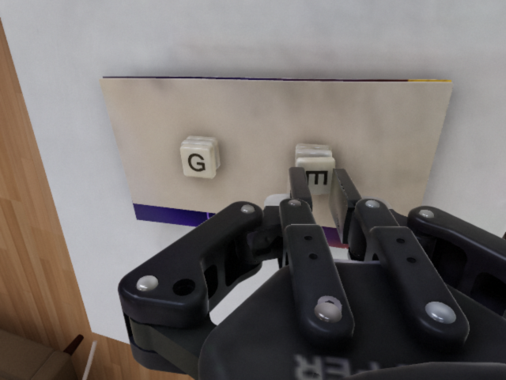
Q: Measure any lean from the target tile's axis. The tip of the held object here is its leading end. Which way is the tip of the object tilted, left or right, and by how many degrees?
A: Left, 12 degrees
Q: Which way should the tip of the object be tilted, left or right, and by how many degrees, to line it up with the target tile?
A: Right, 12 degrees
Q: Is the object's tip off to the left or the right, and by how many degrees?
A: The left, 12°
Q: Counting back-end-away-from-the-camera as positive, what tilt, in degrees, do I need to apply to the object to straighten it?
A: 7 degrees
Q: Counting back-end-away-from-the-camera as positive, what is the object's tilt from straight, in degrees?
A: -7 degrees
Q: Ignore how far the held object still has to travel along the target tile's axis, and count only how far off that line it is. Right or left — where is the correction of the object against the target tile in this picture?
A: Left
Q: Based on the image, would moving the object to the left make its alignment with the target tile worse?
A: No
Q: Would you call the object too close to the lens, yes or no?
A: Yes
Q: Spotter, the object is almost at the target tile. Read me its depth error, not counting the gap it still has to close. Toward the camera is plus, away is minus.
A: +1 mm
